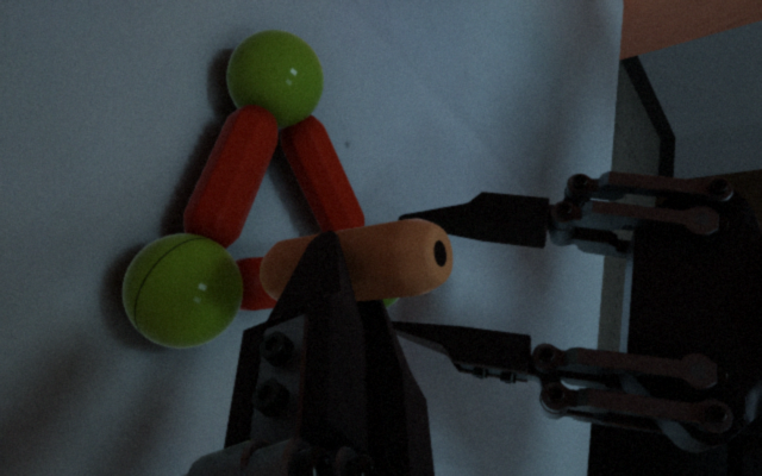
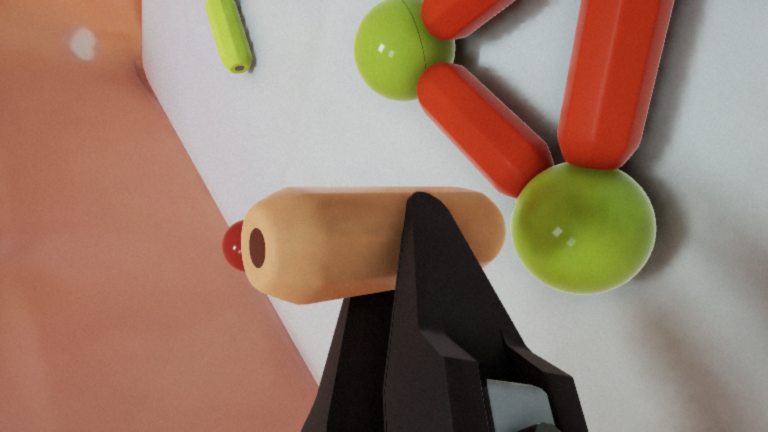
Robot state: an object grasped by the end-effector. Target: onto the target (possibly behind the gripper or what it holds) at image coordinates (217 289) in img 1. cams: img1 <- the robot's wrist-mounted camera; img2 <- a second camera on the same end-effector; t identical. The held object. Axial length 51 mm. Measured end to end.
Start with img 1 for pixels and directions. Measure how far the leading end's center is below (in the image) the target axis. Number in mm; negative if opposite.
-3.3
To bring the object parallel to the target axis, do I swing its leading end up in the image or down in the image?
up
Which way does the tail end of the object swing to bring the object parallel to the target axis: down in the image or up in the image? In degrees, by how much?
down, 2.9°
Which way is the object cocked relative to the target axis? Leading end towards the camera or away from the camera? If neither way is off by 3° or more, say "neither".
towards
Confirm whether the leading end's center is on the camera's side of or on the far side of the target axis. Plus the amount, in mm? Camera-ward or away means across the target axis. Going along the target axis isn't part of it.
far side, 5.6 mm
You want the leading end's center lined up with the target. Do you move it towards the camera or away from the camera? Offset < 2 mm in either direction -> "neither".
towards
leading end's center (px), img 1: (275, 274)
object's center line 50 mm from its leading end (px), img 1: (438, 253)
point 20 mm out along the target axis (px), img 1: (262, 287)
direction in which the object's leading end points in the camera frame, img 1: [-0.84, 0.13, 0.54]
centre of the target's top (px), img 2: (541, 241)
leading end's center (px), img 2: (482, 229)
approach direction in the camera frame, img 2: [0.78, -0.17, 0.60]
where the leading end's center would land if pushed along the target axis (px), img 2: (533, 214)
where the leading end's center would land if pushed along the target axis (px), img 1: (234, 277)
